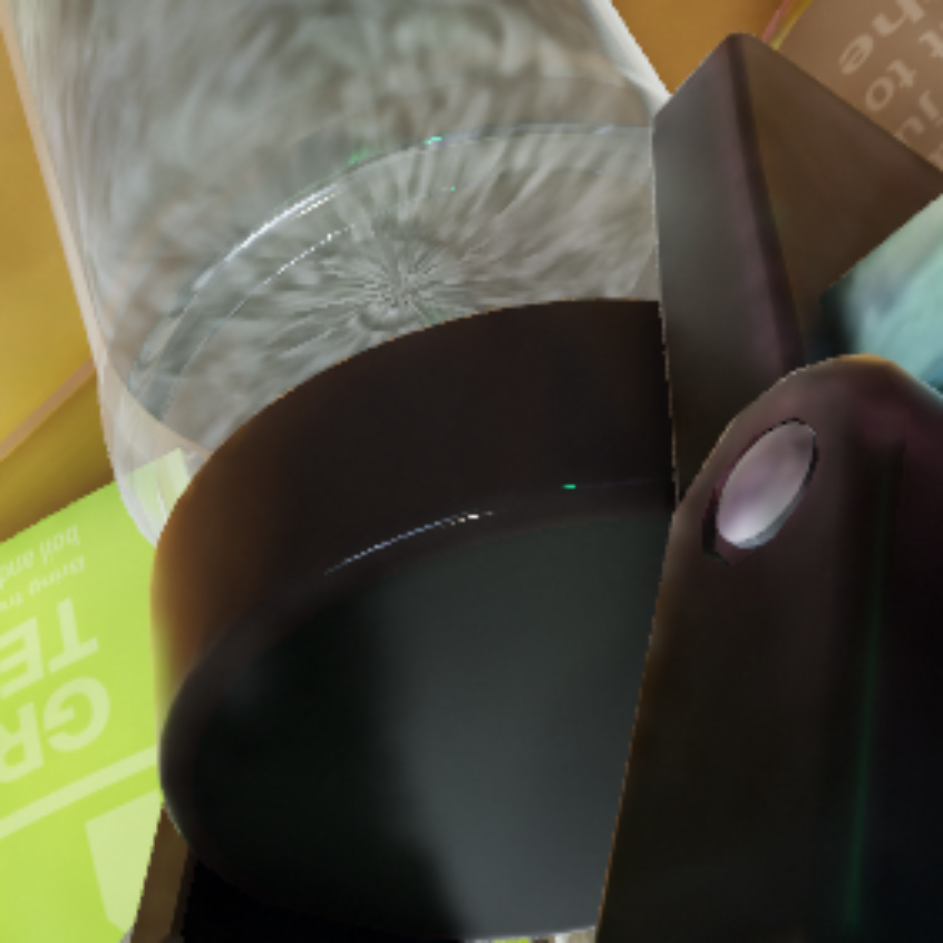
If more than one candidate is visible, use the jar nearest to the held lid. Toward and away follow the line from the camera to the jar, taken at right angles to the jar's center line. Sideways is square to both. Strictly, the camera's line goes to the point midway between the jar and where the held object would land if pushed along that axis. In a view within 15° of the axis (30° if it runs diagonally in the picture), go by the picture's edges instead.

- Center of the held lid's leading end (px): (522, 580)
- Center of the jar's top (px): (455, 414)
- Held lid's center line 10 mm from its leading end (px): (554, 719)
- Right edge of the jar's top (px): (779, 269)
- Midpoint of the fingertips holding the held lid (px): (554, 414)
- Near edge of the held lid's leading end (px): (418, 324)
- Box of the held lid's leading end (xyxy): [148, 294, 901, 779]
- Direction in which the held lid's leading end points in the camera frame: [-0.08, -0.77, 0.63]
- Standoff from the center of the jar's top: 13.2 mm
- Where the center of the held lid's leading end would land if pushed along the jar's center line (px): (450, 418)

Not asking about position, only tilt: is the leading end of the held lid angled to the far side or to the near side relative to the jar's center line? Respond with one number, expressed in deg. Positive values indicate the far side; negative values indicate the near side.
8

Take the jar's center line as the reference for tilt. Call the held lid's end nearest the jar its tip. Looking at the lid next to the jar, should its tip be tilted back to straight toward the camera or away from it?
Its tip should be tilted back toward the camera.

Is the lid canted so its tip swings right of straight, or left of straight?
Right

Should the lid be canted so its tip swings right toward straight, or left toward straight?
Left
